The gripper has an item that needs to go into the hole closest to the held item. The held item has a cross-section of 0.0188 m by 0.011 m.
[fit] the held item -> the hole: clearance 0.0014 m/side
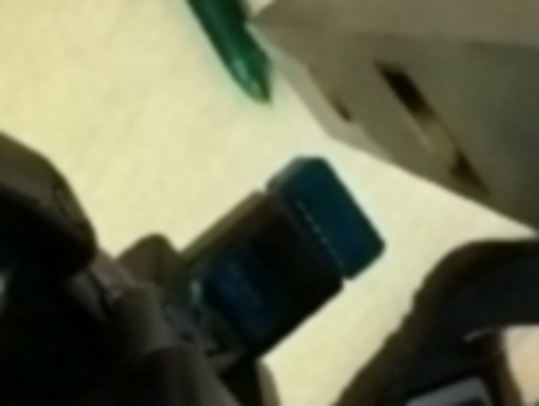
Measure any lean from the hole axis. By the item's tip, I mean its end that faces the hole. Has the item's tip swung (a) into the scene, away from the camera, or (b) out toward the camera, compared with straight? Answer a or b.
a
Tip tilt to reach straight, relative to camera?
9° toward the camera.
